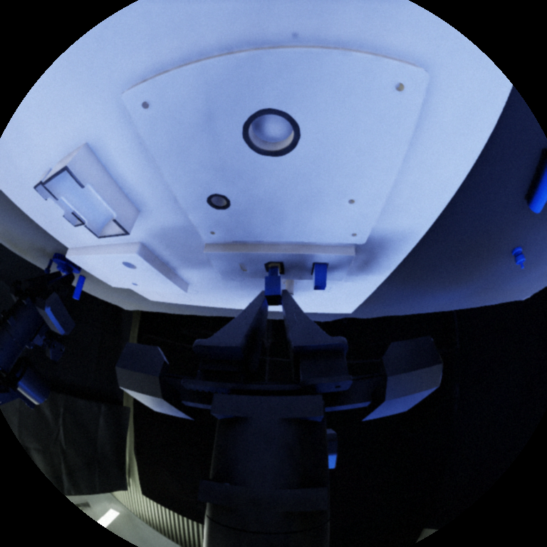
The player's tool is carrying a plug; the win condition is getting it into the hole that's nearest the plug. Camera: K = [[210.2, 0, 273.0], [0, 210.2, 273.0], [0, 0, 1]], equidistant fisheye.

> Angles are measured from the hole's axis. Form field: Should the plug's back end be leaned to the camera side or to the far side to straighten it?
The back end should be leaned 7° to the far side.
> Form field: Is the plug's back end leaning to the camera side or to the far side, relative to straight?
The back end leans 7° to the camera side.
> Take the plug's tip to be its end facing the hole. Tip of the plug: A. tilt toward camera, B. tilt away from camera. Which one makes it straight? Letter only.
A
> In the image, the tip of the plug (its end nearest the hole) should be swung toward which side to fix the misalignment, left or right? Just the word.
right
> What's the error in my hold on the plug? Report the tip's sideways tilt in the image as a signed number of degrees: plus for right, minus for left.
-4°
